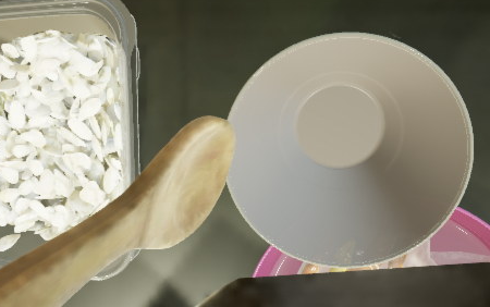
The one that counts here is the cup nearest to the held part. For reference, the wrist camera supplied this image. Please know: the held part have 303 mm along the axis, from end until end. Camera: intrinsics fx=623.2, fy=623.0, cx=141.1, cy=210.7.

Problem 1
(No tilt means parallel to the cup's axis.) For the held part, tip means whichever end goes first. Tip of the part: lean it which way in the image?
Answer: Left
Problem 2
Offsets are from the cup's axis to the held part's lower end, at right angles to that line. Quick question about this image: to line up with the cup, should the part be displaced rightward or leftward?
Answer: It should be displaced rightward.
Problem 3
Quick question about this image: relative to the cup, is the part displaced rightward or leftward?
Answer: It's displaced leftward.
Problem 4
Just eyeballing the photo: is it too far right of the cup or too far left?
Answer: It's too far left.
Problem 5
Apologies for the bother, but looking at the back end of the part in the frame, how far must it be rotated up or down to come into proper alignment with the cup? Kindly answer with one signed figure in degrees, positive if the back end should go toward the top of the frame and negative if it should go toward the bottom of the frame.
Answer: +4°
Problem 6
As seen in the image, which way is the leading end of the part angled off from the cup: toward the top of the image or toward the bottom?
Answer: top
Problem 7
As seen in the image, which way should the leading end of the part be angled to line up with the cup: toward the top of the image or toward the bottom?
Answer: bottom
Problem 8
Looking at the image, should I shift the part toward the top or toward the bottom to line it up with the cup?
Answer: Shift it toward the top of the image.
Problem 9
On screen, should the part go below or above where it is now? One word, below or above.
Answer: above
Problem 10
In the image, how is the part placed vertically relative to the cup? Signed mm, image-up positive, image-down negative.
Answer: -4.4 mm
